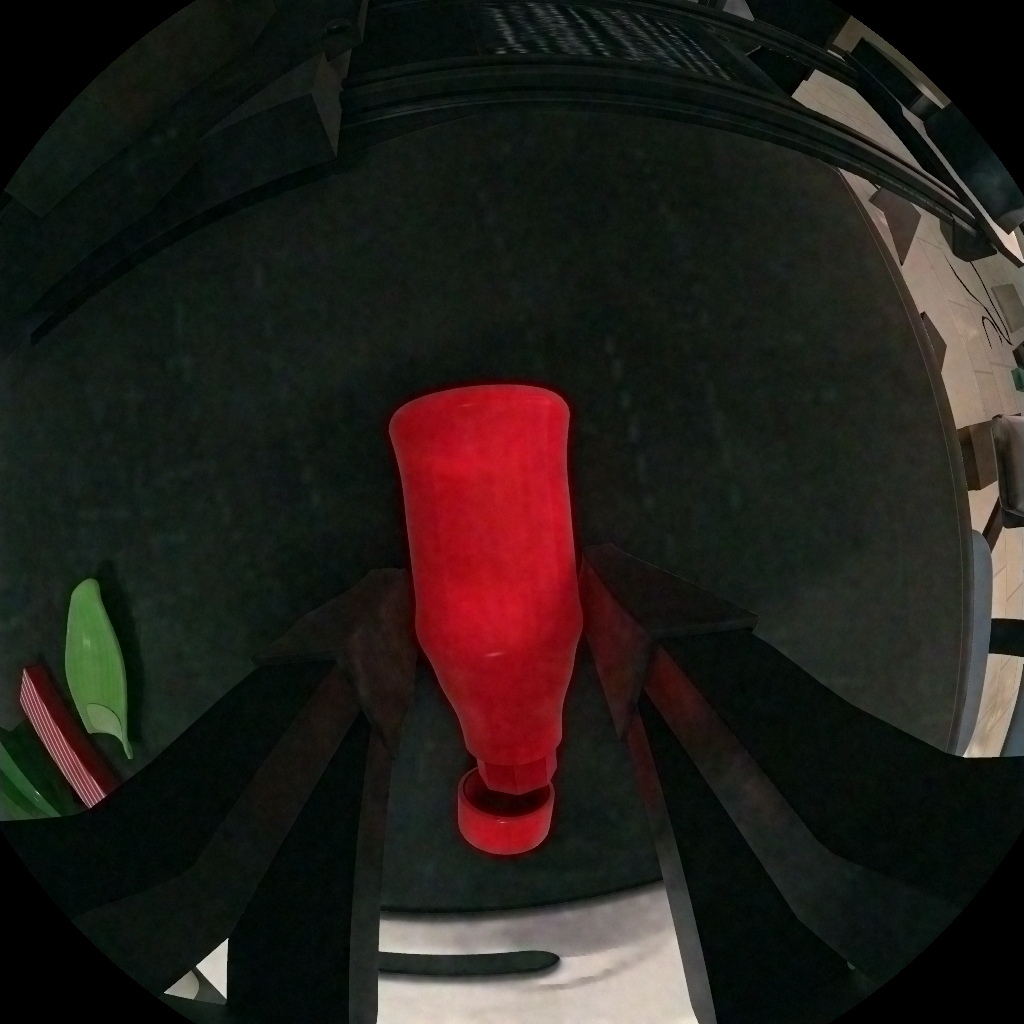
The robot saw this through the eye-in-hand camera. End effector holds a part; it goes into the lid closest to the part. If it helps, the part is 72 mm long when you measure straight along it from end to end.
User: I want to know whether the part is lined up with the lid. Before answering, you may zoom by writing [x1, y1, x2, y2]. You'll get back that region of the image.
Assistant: [370, 520, 710, 860]
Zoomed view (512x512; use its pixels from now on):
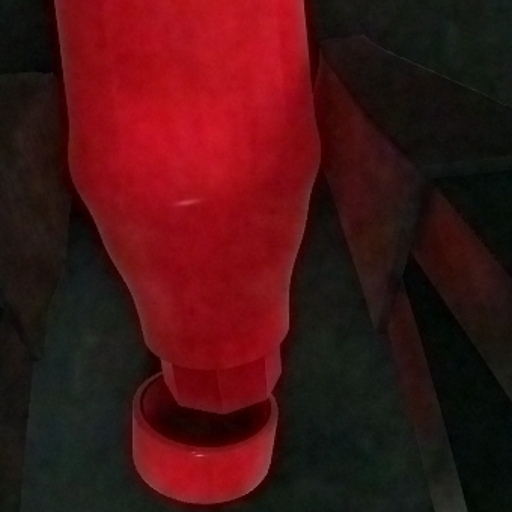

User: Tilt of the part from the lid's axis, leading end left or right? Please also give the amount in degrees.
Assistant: 9° right

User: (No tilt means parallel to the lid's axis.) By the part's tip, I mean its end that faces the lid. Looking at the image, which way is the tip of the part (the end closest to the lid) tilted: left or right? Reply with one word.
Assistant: right
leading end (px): [222, 377]
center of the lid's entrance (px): [205, 403]
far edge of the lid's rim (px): [208, 368]
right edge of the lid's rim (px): [268, 407]
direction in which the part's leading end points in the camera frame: [0.10, 0.99, 0.06]
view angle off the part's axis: 51°
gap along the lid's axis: 5 mm
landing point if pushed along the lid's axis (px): [220, 404]
